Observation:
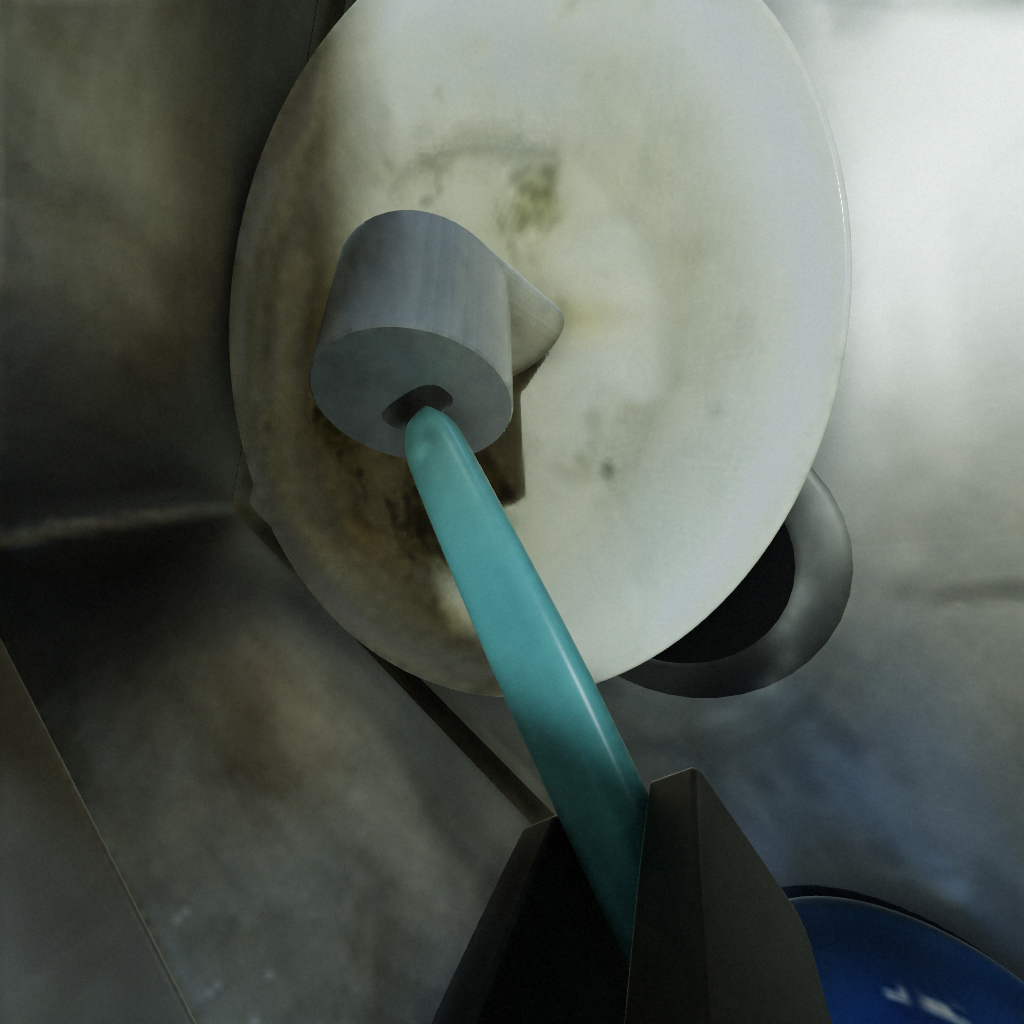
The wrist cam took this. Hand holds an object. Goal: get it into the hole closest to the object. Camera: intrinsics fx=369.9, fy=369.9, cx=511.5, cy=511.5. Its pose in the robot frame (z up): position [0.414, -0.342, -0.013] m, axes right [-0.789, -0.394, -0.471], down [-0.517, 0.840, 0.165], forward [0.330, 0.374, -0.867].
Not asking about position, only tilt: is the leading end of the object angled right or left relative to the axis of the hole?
left
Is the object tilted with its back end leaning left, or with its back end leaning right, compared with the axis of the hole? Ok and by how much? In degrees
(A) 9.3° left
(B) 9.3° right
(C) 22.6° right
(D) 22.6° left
C
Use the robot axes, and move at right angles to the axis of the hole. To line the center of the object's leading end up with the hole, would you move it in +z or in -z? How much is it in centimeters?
0.02 cm +z
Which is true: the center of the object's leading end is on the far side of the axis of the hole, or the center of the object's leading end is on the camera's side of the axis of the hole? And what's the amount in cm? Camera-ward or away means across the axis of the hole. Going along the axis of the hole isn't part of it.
0.05 cm to the camera's side
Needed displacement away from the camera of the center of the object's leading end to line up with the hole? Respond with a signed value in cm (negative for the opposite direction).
+0.05
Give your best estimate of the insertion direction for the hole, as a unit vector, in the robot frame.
[0.63, -0.60, -0.50]
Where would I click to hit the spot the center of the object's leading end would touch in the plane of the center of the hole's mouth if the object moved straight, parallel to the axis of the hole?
(419, 408)
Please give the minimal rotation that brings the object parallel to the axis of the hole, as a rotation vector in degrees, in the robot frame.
[1, 16, -18]
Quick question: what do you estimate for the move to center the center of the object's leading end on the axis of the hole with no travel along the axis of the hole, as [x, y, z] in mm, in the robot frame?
[0.6, 0.5, 0.2]
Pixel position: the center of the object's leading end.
(418, 416)
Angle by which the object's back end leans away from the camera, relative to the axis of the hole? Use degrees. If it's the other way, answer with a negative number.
-9.2
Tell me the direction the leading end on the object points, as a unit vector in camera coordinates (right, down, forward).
[-0.43, -0.81, 0.40]
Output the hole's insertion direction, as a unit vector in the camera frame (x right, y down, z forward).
[-0.02, -0.91, 0.41]
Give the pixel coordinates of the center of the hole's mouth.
(416, 409)
